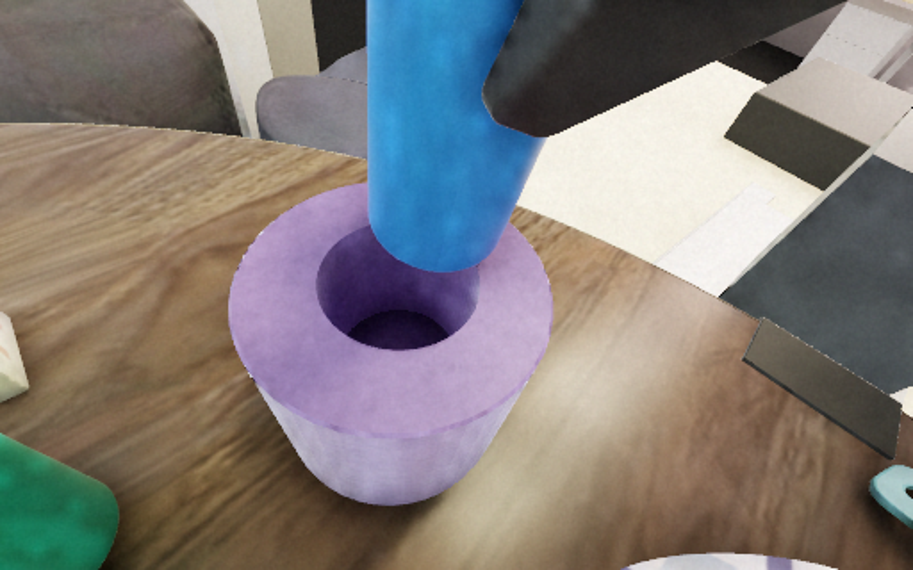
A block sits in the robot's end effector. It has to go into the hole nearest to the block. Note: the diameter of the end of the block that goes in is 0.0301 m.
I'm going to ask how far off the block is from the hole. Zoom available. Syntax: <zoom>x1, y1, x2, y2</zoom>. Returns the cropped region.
<zoom>190, 0, 700, 510</zoom>
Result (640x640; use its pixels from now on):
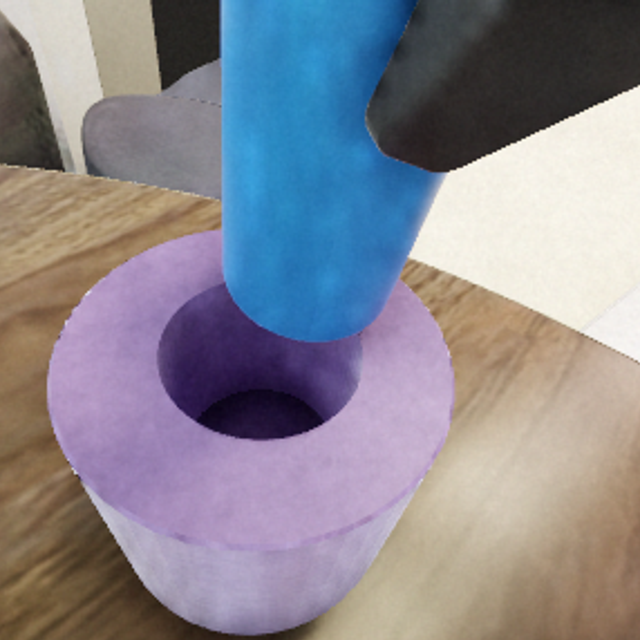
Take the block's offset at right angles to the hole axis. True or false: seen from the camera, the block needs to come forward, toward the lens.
True
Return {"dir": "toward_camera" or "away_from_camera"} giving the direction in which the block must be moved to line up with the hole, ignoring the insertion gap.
{"dir": "toward_camera"}
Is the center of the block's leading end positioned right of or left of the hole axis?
right
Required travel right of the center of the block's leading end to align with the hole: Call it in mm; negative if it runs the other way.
-7
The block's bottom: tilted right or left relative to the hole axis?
left
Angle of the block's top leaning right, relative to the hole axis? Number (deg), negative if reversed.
3
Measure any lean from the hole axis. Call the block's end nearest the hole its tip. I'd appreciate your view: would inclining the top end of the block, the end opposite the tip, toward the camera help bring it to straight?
No
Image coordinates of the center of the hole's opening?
[263, 349]
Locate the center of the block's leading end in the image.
[308, 272]
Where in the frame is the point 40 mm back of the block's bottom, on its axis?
[359, 38]
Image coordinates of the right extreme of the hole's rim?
[364, 357]
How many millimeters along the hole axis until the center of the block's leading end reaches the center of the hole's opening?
4 mm
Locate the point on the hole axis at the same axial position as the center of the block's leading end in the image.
[264, 331]
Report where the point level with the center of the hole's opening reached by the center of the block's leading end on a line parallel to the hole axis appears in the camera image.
[306, 290]
